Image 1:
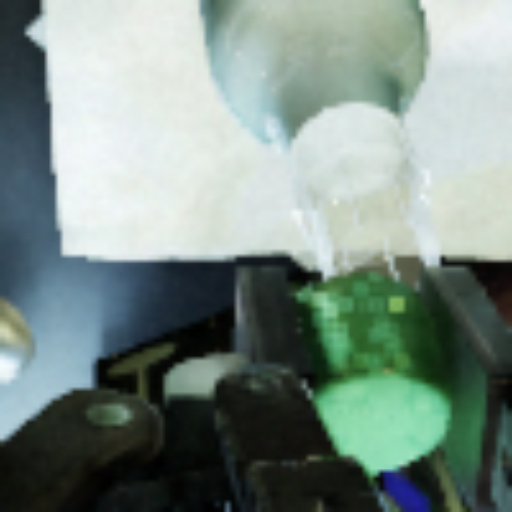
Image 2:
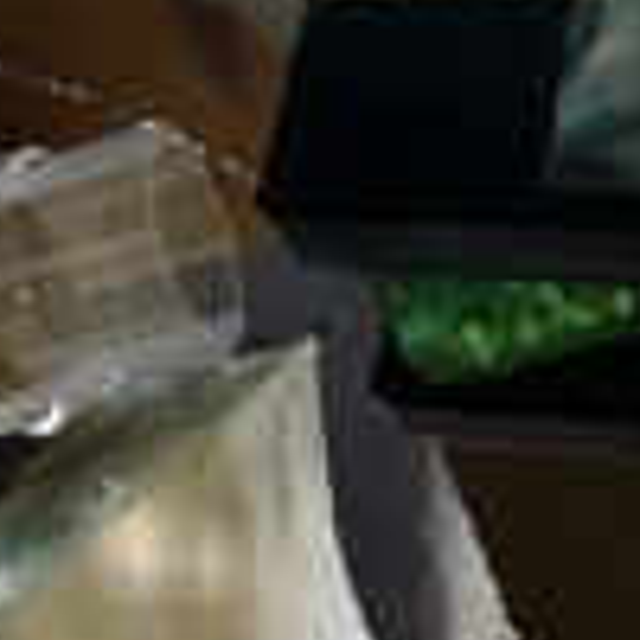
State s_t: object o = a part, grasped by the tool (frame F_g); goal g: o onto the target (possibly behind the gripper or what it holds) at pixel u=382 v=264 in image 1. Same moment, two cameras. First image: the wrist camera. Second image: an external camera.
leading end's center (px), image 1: [349, 329]
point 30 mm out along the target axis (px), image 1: [423, 399]
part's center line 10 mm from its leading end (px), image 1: [360, 376]
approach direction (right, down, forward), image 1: [-0.08, -0.67, 0.74]
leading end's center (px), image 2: [396, 241]
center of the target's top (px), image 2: [195, 236]
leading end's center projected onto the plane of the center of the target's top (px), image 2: [235, 288]
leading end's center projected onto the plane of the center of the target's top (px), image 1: [333, 265]
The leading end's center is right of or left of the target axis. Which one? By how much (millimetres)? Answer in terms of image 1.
8 mm left
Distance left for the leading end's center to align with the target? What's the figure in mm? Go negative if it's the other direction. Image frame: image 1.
-8
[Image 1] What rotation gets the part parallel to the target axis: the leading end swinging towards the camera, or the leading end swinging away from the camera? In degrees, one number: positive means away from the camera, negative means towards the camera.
-1
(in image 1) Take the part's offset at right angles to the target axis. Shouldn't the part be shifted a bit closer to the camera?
No
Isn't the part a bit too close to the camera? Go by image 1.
Yes
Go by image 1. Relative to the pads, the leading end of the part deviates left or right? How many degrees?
1° left
